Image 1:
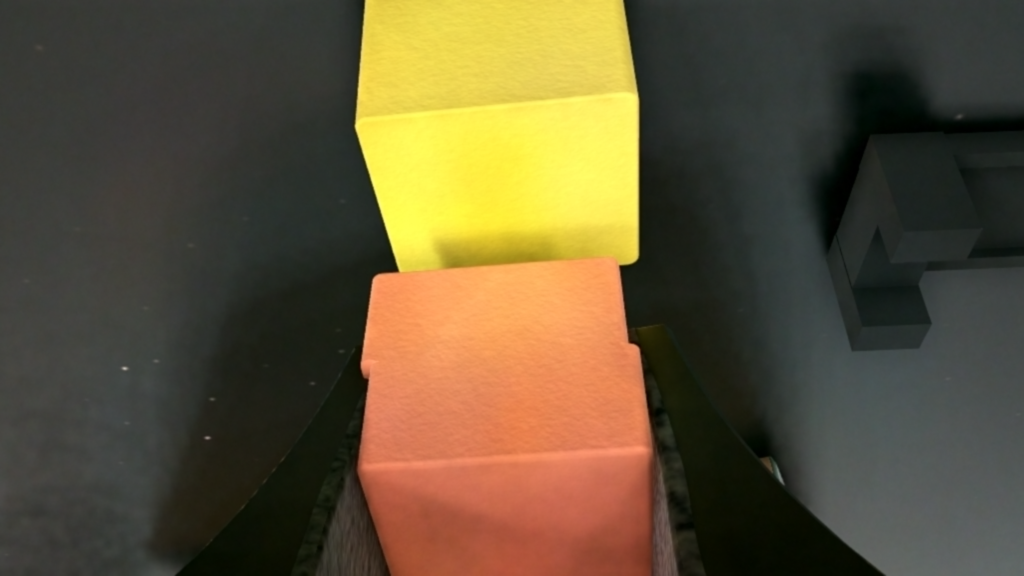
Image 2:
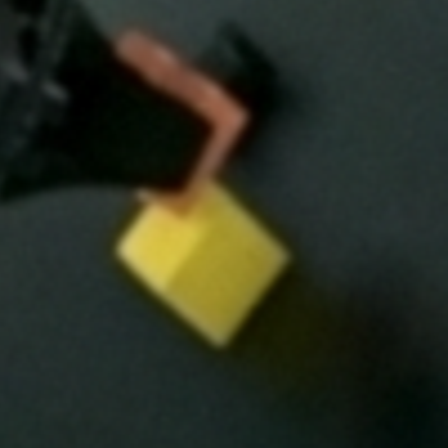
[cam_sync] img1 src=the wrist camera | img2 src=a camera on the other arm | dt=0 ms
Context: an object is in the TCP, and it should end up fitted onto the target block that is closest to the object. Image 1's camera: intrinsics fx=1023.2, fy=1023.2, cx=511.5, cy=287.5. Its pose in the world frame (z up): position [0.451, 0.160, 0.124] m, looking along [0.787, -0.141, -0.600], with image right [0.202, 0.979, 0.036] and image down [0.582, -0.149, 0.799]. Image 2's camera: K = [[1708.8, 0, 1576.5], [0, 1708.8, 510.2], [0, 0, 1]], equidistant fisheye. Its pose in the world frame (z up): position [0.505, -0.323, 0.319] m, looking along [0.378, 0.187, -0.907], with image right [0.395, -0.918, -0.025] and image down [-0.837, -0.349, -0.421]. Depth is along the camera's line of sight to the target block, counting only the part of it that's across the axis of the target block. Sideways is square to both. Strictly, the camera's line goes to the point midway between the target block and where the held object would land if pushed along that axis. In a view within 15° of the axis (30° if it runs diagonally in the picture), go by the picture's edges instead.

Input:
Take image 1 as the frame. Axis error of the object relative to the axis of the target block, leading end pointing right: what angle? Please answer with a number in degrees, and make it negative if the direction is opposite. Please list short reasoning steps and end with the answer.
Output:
Leading end at [506, 352]
30 mm back along its center line: [507, 528]
If it were straight, that would be at [514, 549]
The difference has a component of 6.3 px left
At about 7.97 px/mm, that's 6.3 / 7.97 = 0.8 mm
Its tail end leans asin(0.8 / 30) = 2° that way, so its leading end points right
Answer: +2
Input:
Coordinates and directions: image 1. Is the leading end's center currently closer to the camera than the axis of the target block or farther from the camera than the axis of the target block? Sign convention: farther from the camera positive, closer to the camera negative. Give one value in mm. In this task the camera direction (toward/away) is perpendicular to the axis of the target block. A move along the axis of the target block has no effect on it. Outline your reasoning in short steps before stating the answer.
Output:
Image 1: leading end at [506, 352], target block at [508, 199]
Image 2: leading end at [194, 149], target block at [172, 223]
Let g be the gap along the axis, d the offset away from image 1's camera, and s the offset to the right in image 1
s ≈ -1.1 mm
In image 1 it looks 22.1 mm out along the axis: 0.75 g + 0.67 d = 22.1
In image 2 it looks -20.0 mm across the axis (down is positive): -1.0 d - 0.08 s = -20.0
Solving: g = 11.5 mm, d = 20.1 mm
Answer: +20.1
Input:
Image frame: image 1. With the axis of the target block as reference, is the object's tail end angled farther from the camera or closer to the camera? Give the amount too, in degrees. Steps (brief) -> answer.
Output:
Leading end at [506, 352]
30 mm back along its center line: [507, 528]
If it were straight, that would be at [514, 549]
The difference has a component of 17.6 px closer to the camera
At about 3.22 px/mm, that's 17.6 / 3.22 = 5.5 mm
Its tail end leans asin(5.5 / 30) = 11° that way, so its leading end points farther from the camera
Answer: Closer, 11°
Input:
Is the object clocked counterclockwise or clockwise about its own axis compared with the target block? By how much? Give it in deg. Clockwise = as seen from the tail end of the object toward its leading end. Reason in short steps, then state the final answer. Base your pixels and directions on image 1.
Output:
Across its leading end, its midline runs from [394, 360] to [621, 344]
Matched to the target block, that would run from [394, 361] to [621, 344]
So it's rolled about 0°
Answer: 0°
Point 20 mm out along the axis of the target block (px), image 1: [514, 319]
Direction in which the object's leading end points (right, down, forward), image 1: [0.00, -0.68, 0.74]
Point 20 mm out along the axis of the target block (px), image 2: [131, 185]
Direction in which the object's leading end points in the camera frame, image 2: [0.10, 0.26, 0.96]
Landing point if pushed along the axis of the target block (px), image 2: [217, 172]
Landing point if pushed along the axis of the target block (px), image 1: [504, 288]
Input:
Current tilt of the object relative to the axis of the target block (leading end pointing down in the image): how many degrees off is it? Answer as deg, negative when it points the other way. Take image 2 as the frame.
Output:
-11
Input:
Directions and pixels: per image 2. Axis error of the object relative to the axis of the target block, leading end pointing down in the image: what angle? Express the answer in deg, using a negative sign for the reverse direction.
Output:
-11
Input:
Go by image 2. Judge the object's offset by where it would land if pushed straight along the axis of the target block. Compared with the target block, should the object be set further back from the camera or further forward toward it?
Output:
Further back
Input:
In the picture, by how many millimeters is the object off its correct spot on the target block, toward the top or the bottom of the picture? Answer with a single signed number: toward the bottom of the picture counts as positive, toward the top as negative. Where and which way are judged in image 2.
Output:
-20.0 mm
